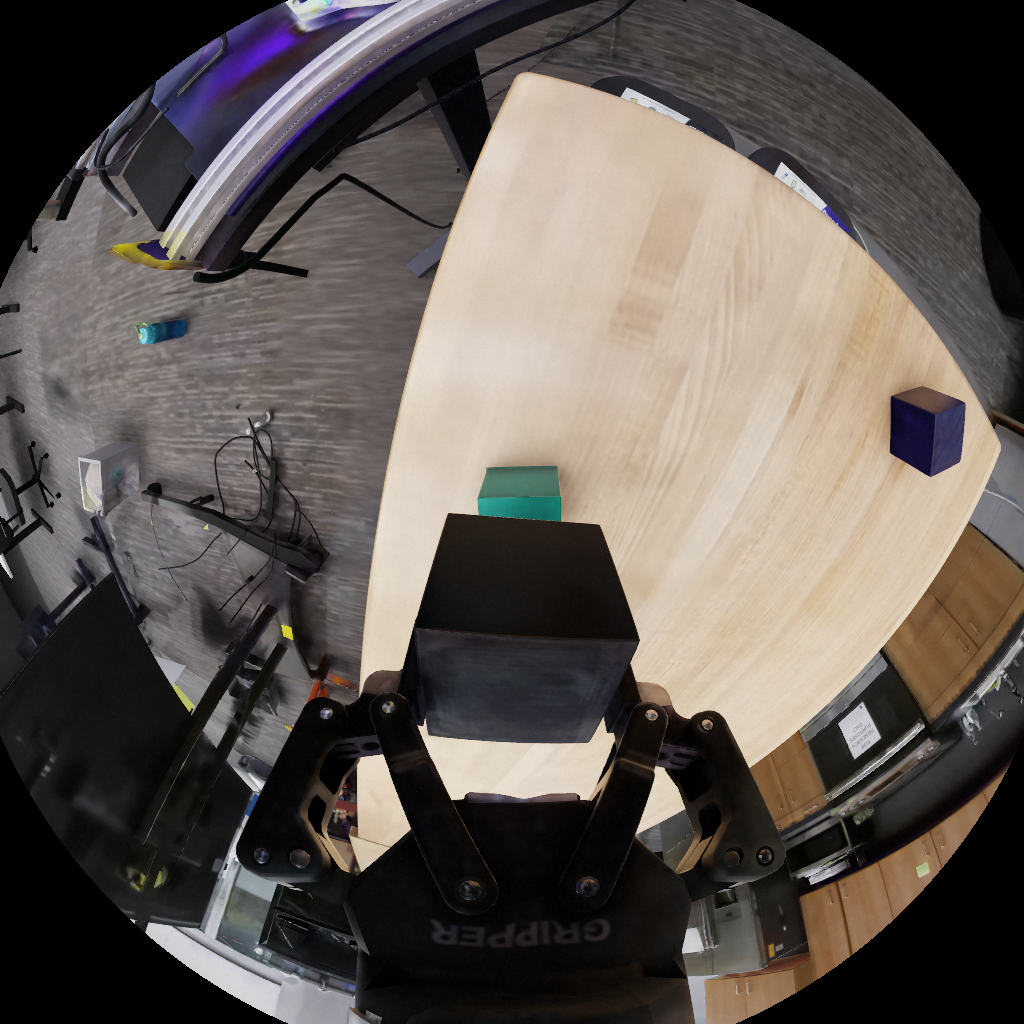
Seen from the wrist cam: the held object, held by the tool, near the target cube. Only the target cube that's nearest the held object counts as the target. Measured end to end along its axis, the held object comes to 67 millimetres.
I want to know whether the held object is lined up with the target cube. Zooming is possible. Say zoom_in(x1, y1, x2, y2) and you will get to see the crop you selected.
zoom_in(350, 490, 650, 790)
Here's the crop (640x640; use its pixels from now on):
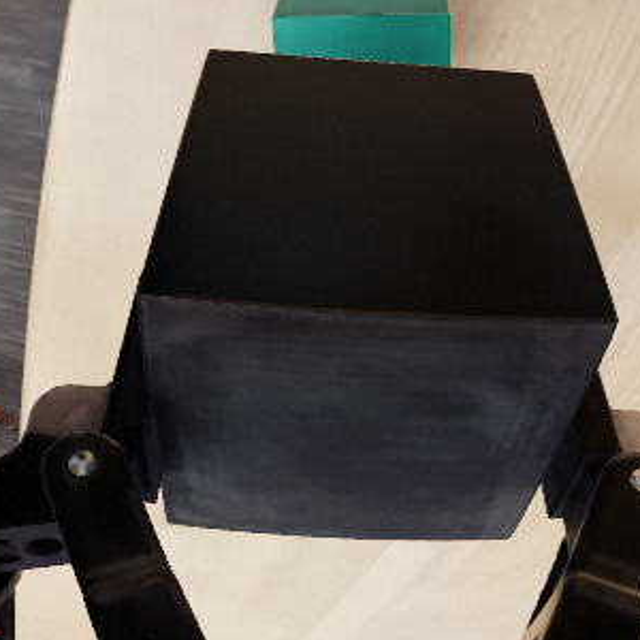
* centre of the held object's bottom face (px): [356, 189]
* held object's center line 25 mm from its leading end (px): [357, 269]
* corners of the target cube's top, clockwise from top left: [269, 16], [452, 12], [450, 168], [286, 169]
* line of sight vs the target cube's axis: 31°
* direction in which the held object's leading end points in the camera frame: [0.00, -0.49, 0.87]
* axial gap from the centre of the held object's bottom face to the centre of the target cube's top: 35.5 mm
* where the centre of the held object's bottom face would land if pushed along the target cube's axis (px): [364, 104]
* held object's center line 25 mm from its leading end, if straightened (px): [349, 266]

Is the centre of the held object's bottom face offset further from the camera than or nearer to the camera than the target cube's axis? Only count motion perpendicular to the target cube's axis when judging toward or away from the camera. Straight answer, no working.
further

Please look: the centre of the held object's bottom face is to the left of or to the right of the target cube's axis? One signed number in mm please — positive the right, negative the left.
0.4

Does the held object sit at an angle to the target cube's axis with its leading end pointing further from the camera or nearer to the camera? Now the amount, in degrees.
1° nearer

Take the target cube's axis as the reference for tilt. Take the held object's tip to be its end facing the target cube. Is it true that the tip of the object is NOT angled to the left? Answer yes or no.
no

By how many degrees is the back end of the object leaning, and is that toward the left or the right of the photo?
4°, toward the right.

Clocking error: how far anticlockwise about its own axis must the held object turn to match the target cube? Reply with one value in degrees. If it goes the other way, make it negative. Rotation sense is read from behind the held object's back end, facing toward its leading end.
8

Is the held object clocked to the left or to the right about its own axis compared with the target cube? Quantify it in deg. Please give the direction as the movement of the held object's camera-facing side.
8° right

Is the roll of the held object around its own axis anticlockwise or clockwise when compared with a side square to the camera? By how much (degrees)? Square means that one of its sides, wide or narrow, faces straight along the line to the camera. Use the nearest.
6° clockwise
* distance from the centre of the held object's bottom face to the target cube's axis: 2.4 mm
